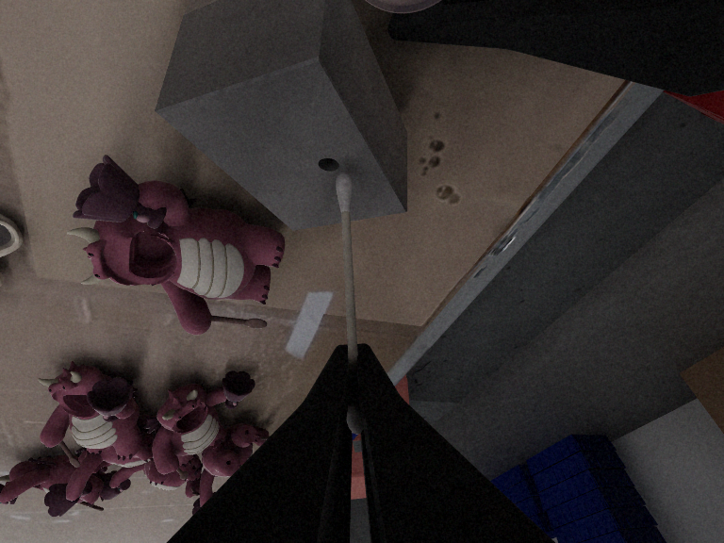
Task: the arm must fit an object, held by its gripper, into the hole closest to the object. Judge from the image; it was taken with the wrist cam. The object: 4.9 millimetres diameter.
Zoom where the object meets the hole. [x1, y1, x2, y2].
[270, 120, 400, 250]
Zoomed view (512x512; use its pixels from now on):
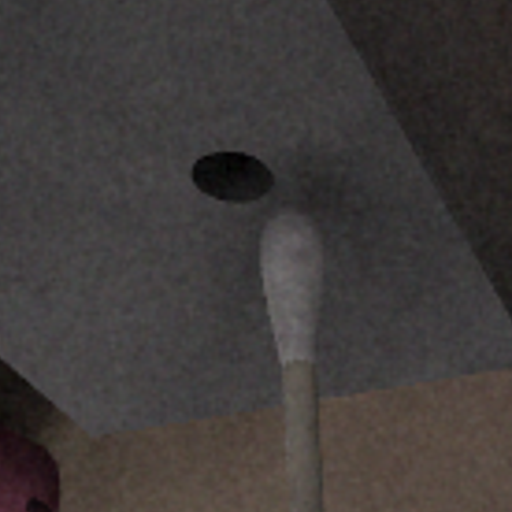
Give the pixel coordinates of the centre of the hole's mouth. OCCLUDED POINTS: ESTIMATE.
(232, 177)
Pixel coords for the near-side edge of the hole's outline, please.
(233, 151)
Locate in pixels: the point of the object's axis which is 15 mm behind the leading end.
(300, 379)
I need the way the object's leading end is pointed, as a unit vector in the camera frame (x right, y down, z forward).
[-0.06, -0.93, 0.35]
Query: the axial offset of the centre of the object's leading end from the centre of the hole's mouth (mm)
1.2
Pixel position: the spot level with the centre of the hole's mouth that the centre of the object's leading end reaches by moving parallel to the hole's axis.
(291, 192)
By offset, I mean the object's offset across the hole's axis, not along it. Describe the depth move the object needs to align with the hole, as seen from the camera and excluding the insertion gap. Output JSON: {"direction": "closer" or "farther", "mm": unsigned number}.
{"direction": "closer", "mm": 1.1}
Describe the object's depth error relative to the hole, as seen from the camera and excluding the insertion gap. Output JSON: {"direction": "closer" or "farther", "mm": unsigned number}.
{"direction": "farther", "mm": 1.1}
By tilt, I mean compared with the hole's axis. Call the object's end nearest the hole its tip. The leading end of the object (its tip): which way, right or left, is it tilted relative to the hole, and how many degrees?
Left, 6°
